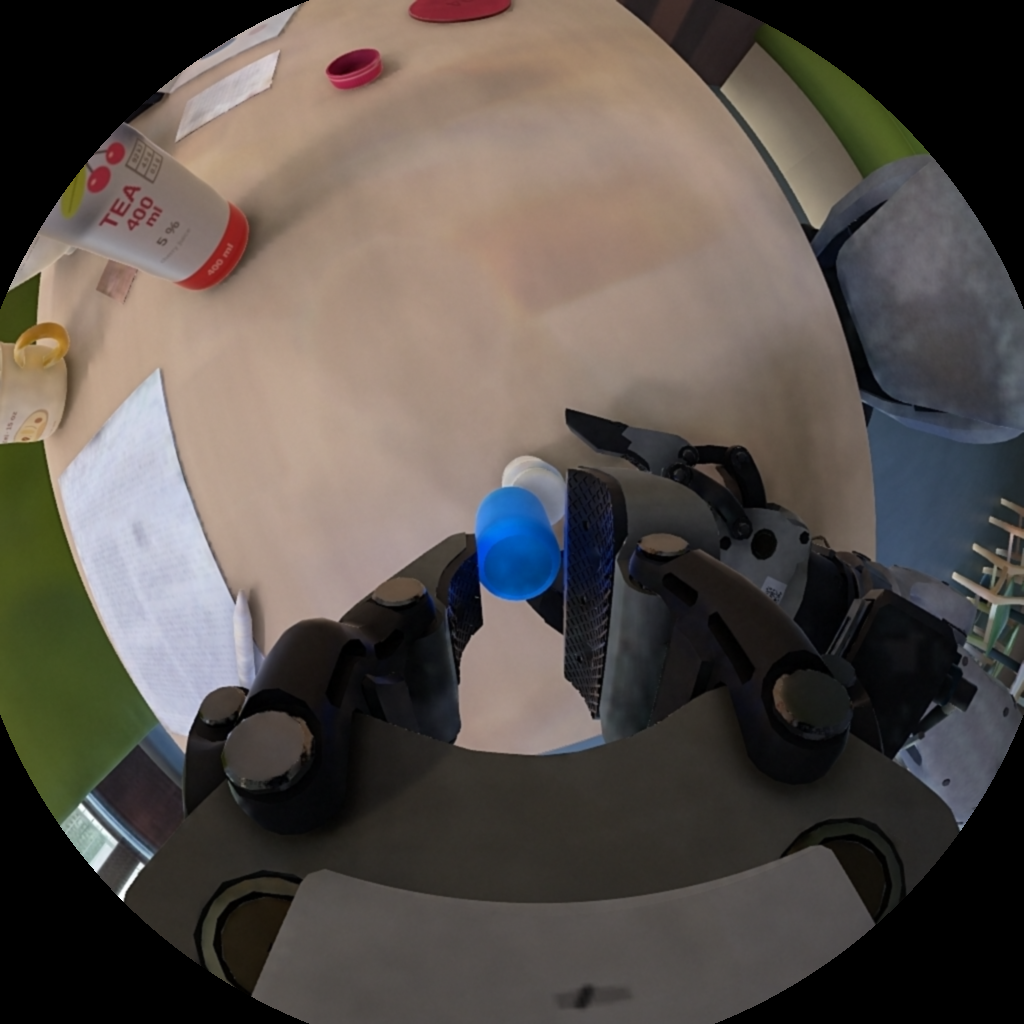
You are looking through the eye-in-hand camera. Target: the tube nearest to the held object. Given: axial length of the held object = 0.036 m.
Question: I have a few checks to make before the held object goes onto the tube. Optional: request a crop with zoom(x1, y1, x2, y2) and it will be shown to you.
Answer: zoom(430, 420, 600, 590)
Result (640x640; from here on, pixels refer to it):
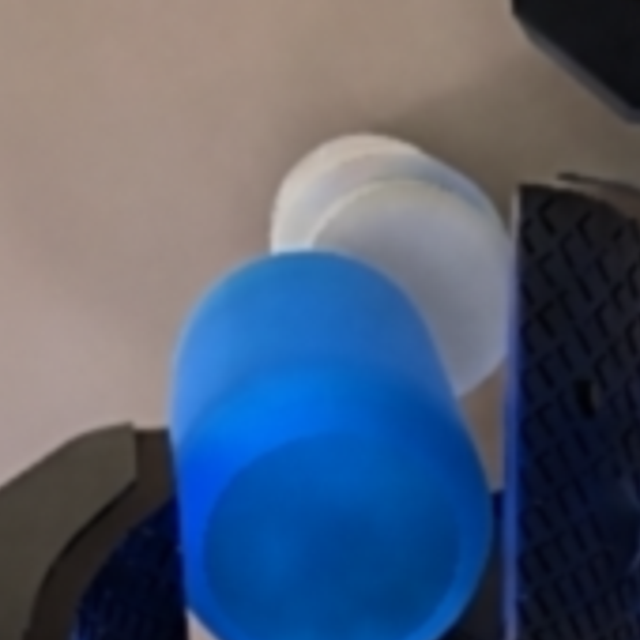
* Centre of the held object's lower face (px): (305, 376)
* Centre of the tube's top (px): (413, 301)
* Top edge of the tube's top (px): (414, 187)
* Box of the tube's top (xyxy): [300, 188, 523, 410]
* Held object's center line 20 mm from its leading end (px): (318, 461)
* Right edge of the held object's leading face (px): (436, 374)
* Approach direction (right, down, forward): [-0.04, -0.20, 0.98]
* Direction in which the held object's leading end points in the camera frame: [-0.05, -0.32, 0.95]
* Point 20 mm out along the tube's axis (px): (439, 341)

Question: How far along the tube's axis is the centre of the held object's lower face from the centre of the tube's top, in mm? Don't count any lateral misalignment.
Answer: Unclear when looking along the axis: roughly 1 to 16 mm. A look from the side would help.
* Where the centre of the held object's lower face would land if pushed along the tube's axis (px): (303, 365)

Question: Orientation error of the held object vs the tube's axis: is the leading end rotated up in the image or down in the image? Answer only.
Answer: Up

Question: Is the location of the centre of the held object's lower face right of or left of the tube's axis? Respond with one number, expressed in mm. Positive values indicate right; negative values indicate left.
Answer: -11

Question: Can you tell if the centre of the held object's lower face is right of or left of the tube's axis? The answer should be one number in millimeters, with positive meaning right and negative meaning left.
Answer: -11

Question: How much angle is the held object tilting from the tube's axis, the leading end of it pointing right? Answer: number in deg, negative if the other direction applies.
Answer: -1

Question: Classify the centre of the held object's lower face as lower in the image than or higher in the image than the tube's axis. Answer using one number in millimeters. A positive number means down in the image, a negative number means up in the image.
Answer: 6

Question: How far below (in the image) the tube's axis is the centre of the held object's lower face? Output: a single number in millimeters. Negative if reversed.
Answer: 6
